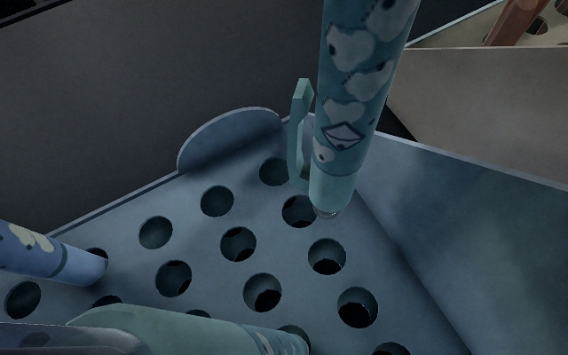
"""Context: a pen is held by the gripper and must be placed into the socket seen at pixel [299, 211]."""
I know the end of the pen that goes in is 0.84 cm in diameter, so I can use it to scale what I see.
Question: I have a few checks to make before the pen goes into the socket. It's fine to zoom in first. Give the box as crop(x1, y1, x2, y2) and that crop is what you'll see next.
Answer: crop(270, 150, 400, 280)
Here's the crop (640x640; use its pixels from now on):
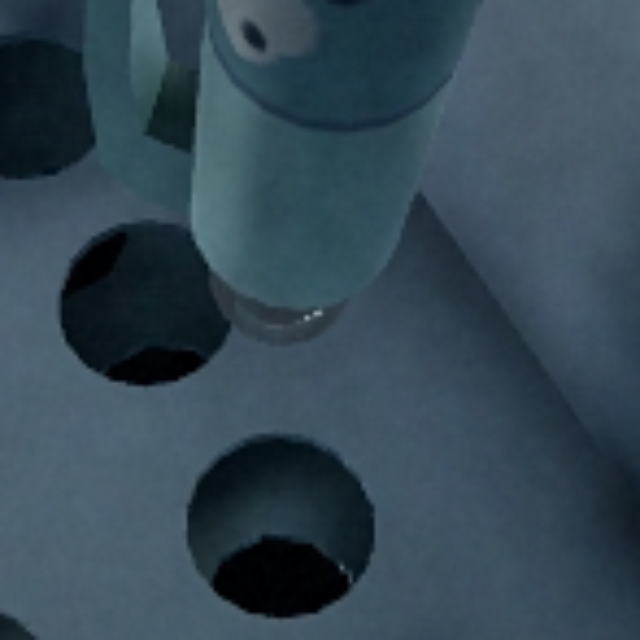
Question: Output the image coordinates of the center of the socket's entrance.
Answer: [146, 302]
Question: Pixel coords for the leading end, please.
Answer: [279, 284]
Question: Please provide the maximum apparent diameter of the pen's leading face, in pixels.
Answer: 142
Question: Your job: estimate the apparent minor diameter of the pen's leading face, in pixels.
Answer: 132
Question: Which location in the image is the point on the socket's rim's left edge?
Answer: [56, 304]
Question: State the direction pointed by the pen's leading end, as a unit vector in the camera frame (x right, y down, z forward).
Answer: [0.03, 0.38, 0.92]
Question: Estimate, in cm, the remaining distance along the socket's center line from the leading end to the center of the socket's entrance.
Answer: 1.18 cm
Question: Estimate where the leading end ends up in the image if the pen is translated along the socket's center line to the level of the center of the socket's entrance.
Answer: [276, 361]
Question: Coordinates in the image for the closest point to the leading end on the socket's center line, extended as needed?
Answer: [138, 222]
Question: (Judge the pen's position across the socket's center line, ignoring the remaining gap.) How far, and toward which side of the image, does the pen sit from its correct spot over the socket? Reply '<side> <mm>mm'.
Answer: right 8.3mm
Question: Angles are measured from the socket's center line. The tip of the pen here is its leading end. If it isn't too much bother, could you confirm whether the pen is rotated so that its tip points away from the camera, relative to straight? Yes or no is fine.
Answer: Yes
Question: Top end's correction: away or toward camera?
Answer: away
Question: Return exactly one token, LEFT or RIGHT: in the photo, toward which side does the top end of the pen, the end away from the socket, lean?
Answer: RIGHT
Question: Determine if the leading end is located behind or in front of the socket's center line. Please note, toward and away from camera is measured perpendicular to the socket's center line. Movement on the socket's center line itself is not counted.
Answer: In front
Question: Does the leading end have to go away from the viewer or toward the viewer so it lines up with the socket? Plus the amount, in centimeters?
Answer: 0.44 cm away
